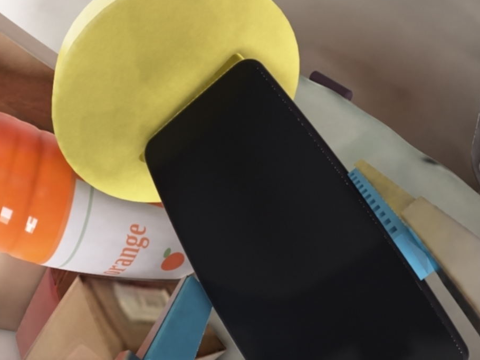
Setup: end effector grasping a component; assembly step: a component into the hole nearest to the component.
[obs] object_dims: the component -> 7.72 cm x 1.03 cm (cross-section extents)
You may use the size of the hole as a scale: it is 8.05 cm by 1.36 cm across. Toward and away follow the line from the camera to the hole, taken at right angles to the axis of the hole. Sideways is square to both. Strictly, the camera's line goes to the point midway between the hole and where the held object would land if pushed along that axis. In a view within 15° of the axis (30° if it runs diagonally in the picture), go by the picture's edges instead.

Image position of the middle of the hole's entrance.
(191, 112)

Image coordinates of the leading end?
(194, 104)

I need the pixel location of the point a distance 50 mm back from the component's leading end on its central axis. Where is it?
(243, 188)

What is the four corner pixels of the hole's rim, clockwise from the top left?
(236, 50), (250, 65), (154, 166), (136, 159)

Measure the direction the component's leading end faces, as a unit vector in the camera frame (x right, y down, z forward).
[-0.48, -0.71, 0.52]

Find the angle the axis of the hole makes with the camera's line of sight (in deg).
41 deg

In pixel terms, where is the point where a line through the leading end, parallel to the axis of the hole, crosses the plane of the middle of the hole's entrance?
(190, 97)

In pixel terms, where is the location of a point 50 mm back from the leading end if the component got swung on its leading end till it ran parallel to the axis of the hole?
(243, 173)

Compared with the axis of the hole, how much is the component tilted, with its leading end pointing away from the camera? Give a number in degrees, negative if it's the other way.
-14

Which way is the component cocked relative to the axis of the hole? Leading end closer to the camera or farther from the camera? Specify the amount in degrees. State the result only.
Closer, 14 deg

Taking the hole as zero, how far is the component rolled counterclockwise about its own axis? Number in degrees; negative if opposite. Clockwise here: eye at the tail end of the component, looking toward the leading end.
0

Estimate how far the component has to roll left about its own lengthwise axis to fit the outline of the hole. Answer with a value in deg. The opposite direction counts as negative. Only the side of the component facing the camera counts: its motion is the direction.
0

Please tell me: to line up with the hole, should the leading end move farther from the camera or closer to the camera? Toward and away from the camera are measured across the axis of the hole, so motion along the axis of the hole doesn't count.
Farther

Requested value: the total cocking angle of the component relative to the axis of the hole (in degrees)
14 deg
